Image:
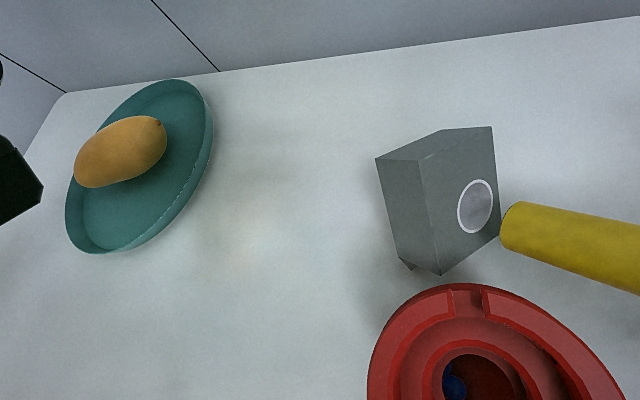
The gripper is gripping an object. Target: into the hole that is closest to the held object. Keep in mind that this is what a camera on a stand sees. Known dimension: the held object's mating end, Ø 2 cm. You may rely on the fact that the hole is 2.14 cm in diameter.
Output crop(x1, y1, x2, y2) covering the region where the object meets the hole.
crop(400, 100, 640, 340)
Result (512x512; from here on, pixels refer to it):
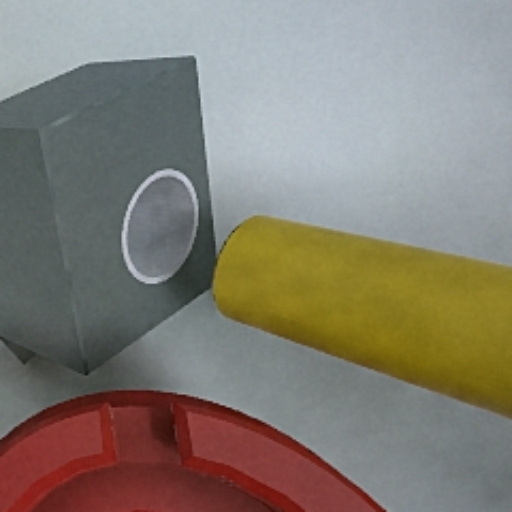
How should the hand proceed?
Tilt the object's back end 4° toward the top of the picture, pivoting on its leading end. Move the object 4 mm toward the top of the picture and 1 mm to the near side. Then slide it straight in.
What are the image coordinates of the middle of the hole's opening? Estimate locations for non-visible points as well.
x=161, y=227
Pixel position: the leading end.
x=244, y=266
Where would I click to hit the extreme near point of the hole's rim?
x=128, y=220
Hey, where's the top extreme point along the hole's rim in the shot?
x=173, y=176
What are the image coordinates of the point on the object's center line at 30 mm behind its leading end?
x=459, y=327
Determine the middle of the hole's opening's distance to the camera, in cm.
14.7 cm
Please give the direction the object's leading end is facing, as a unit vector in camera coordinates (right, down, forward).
[-0.45, -0.21, 0.87]
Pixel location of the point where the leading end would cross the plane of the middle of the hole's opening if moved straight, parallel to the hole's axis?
x=159, y=247
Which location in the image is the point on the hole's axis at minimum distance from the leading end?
x=247, y=243
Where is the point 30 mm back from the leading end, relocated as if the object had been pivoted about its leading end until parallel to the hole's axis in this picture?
x=462, y=314
